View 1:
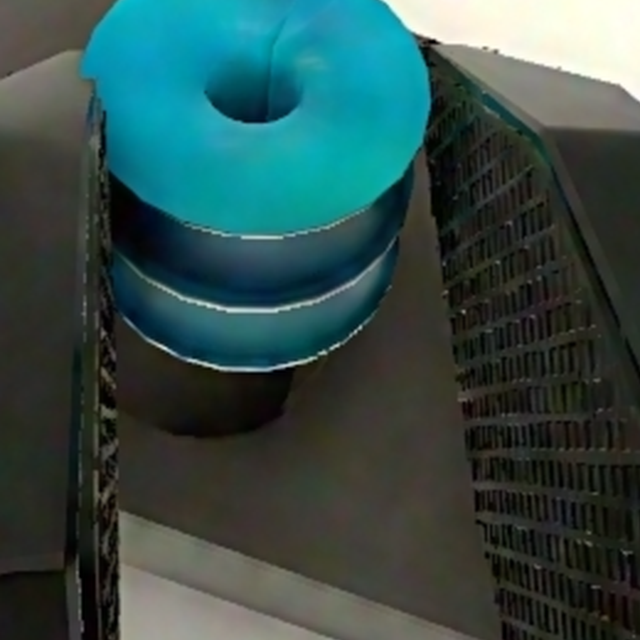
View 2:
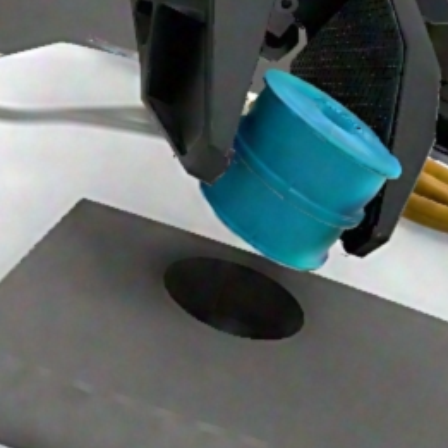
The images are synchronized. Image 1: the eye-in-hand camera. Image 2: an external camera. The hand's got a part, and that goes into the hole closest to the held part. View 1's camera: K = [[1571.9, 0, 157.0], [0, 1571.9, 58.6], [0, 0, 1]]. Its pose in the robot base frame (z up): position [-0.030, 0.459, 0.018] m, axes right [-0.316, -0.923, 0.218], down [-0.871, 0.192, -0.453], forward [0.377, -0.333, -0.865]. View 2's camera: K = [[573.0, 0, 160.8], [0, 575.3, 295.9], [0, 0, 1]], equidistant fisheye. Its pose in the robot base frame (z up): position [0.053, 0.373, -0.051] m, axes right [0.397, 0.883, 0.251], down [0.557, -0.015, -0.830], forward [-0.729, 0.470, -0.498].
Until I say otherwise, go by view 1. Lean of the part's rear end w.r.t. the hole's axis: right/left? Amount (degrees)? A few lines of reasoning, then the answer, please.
Leading end at (243, 232)
10 mm back along its center line: (249, 145)
If it were straight, that would be at (286, 173)
The difference has a component of 34.1 px left
At about 15.73 px/mm, that's 34.1 / 15.73 = 2.2 mm
Its rear end leans asin(2.2 / 10) = 13° that way, so its leading end points right
Answer: 13° left
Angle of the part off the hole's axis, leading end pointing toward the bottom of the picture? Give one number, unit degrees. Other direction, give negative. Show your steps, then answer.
Leading end at (243, 232)
10 mm back along its center line: (249, 145)
If it were straight, that would be at (286, 173)
The difference has a component of 28.1 px toward the top of the picture
At about 14.9 px/mm, that's 28.1 / 14.9 = 1.9 mm
Its rear end leans asin(1.9 / 10) = 11° that way, so its leading end points toward the bottom of the picture
Answer: 11
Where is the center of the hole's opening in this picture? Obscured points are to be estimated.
(197, 294)
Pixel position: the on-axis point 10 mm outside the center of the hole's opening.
(232, 246)
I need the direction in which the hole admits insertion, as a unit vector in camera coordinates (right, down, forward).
[-0.22, 0.45, 0.86]
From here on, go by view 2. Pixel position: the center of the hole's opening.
(235, 294)
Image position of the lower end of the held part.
(264, 214)
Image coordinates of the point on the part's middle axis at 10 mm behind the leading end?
(307, 157)
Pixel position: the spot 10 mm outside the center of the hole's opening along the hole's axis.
(257, 233)
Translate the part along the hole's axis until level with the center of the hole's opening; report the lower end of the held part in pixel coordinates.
(235, 294)
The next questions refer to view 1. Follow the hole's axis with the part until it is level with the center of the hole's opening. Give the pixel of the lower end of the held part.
(197, 294)
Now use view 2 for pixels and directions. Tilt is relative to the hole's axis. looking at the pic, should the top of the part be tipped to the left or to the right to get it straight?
left
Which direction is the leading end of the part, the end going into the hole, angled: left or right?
left
